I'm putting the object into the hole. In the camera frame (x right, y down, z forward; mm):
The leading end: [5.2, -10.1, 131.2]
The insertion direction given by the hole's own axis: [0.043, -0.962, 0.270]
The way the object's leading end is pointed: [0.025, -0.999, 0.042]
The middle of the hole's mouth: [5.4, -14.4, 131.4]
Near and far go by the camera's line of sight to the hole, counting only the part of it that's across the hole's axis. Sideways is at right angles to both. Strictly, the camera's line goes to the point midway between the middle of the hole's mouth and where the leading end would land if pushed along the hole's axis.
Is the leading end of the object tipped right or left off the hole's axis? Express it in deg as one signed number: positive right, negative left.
-1

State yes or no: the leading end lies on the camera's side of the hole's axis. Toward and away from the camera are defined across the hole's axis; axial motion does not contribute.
No

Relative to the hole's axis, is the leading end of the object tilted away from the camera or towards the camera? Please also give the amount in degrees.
Towards, 13 degrees
